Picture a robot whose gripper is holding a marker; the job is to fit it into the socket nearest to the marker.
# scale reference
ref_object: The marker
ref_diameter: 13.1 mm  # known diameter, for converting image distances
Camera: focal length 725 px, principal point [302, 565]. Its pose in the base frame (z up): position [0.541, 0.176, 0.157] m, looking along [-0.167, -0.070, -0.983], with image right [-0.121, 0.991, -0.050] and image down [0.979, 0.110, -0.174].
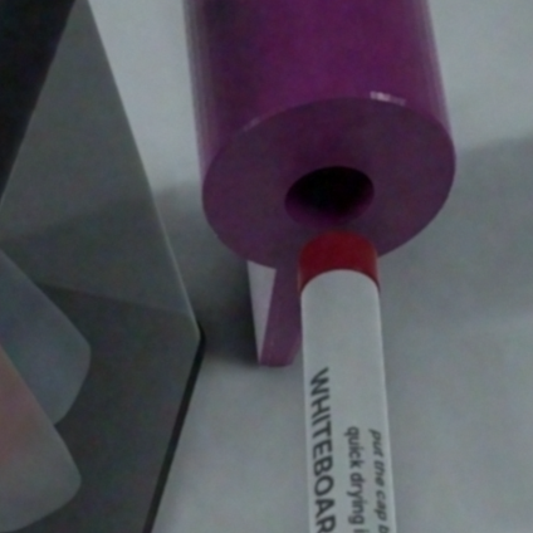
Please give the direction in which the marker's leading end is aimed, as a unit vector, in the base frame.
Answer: [-0.97, -0.16, -0.16]
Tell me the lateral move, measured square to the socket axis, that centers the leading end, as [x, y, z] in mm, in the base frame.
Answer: [0.1, -0.5, 7.1]
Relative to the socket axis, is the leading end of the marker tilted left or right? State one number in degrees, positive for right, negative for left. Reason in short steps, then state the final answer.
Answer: Leading end at [337, 260]
30 mm back along its center line: [346, 420]
If it were straight, that would be at [361, 433]
The difference has a component of 12.9 px left
At about 6.56 px/mm, that's 12.9 / 6.56 = 2.0 mm
Its back end leans asin(2.0 / 30) = 4° that way, so its leading end points right
=> 4
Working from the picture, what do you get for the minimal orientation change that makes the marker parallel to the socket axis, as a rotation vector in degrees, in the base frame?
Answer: [-2, 9, 5]
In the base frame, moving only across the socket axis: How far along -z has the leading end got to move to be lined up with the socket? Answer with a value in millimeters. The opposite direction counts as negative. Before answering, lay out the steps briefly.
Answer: Move right ≈ 0.0 mm, along [-0.23, 0.97, 0.08]
Move farther from the camera ≈ -7.1 mm, along [-0.02, 0.07, -1.00]
z: 0.0 × 0.08 + -7.1 × -1.0 = 7.1 mm
=> -7.1
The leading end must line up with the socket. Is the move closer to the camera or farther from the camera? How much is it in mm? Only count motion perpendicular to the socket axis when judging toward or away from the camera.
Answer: 7.1 mm closer
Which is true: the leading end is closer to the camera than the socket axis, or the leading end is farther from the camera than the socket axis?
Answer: farther
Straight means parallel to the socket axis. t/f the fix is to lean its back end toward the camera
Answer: false
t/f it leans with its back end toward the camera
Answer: true
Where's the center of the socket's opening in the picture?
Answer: [329, 199]
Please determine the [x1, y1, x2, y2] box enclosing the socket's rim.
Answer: [284, 166, 374, 228]
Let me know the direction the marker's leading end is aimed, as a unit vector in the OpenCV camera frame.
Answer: [-0.03, -0.94, 0.33]
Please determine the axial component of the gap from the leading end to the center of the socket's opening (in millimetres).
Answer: 6.0
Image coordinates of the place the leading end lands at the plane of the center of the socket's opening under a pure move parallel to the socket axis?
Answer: [333, 227]
